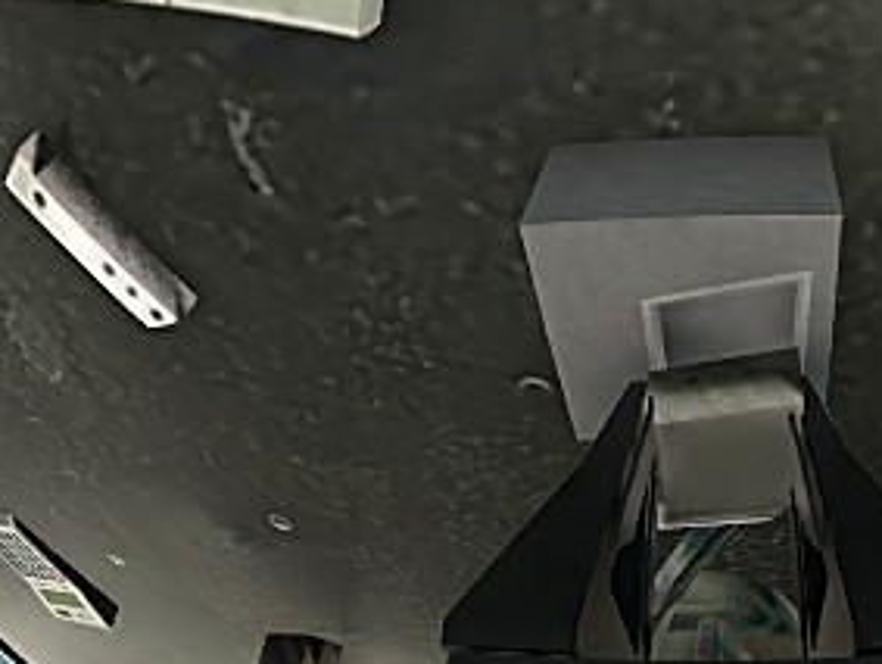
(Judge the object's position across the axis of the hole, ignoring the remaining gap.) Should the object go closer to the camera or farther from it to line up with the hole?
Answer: Closer
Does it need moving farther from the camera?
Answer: No.
